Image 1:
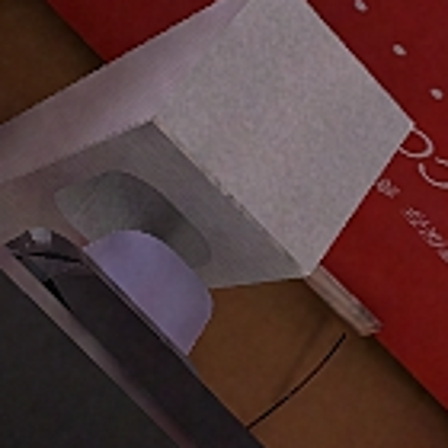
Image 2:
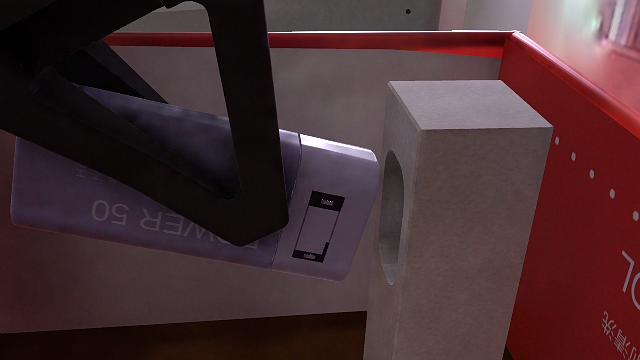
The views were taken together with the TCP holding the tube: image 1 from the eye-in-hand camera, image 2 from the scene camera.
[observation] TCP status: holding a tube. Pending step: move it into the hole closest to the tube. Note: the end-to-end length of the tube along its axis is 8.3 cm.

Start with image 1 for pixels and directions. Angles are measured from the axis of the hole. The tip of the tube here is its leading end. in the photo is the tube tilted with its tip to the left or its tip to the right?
left

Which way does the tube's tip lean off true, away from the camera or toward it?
Away

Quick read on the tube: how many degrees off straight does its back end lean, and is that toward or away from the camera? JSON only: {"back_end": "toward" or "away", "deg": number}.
{"back_end": "toward", "deg": 14}

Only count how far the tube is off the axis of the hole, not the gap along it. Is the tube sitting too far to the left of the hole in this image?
No

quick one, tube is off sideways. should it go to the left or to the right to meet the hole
to the left

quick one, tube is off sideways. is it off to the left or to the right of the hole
to the right

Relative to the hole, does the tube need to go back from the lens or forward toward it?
Back from the lens, 2 mm.

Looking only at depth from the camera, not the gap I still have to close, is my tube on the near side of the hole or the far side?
It's on the near side.

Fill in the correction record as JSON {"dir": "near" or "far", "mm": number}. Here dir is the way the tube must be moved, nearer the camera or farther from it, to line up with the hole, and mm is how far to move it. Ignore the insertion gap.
{"dir": "far", "mm": 2}
